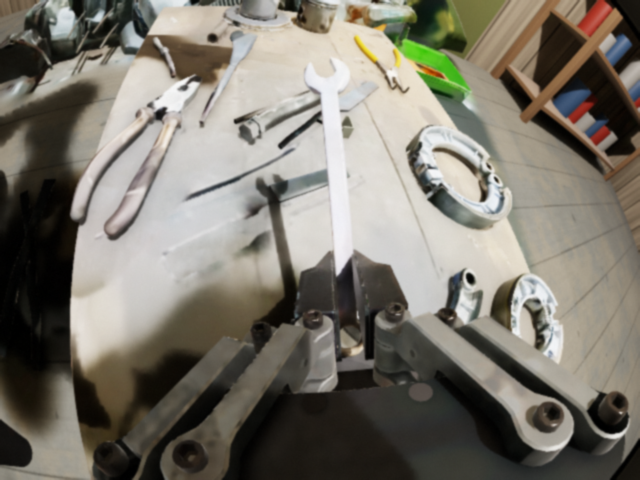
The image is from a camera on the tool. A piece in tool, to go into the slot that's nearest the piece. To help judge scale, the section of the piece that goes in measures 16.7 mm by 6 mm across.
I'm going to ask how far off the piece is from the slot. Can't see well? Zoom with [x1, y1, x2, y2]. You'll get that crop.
[240, 220, 430, 410]
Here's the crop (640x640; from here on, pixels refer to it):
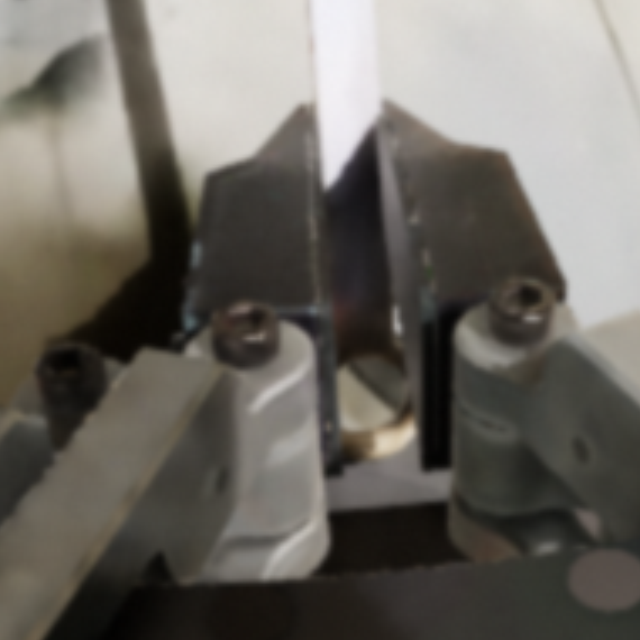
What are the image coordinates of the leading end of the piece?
(366, 454)
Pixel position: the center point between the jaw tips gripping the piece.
(343, 116)
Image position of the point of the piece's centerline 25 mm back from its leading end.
(356, 272)
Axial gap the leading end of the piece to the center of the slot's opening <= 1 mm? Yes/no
yes
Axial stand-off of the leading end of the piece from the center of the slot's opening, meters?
0.0003 m
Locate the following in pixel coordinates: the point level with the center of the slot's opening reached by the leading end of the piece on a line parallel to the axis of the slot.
(366, 456)
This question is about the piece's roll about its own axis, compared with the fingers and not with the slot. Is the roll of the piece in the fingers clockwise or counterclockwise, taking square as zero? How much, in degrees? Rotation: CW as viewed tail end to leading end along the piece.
4 deg counterclockwise
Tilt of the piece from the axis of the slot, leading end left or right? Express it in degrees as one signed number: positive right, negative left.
-1
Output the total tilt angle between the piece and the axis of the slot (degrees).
1
